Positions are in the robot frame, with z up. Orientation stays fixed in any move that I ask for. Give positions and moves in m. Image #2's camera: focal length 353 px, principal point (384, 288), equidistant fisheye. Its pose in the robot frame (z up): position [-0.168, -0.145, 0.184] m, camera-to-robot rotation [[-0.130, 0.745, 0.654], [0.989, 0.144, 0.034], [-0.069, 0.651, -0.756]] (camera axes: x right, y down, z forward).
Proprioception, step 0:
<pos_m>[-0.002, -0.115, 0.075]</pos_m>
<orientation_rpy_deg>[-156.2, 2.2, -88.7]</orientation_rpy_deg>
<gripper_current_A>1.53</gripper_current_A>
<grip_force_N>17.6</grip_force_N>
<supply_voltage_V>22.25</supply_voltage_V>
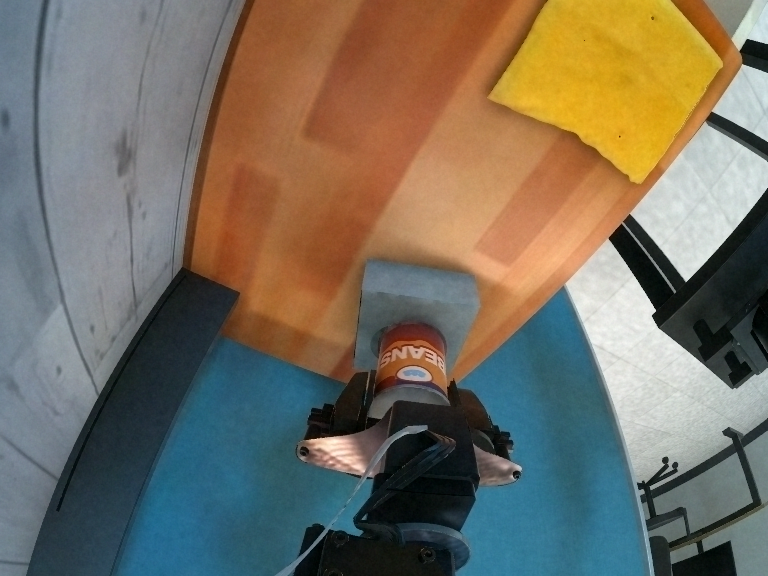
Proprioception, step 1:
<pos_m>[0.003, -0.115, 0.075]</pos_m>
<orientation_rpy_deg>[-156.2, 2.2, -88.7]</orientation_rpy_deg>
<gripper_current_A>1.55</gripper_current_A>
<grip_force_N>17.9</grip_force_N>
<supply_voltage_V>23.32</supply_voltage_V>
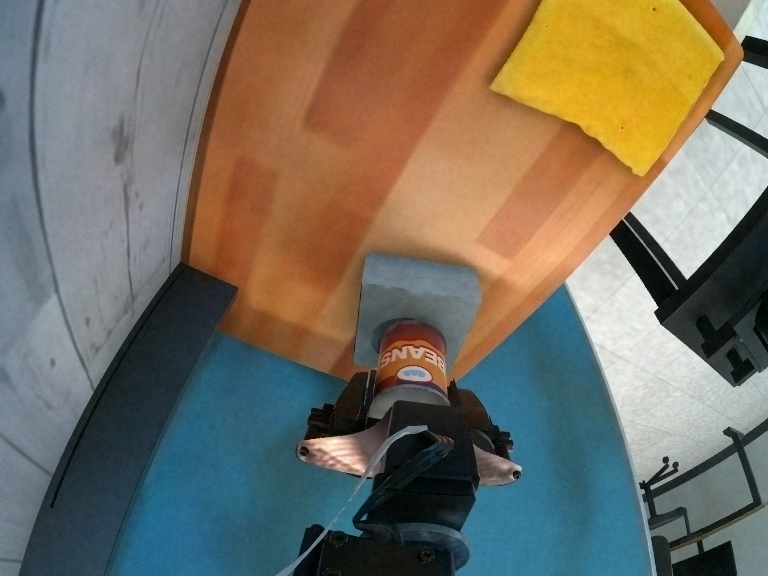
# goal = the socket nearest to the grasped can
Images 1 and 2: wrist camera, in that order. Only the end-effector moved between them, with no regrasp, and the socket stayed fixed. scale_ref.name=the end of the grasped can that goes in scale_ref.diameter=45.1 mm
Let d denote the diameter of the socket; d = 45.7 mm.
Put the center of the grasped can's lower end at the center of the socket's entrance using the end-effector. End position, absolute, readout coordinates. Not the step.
[0.004, -0.120, 0.070]
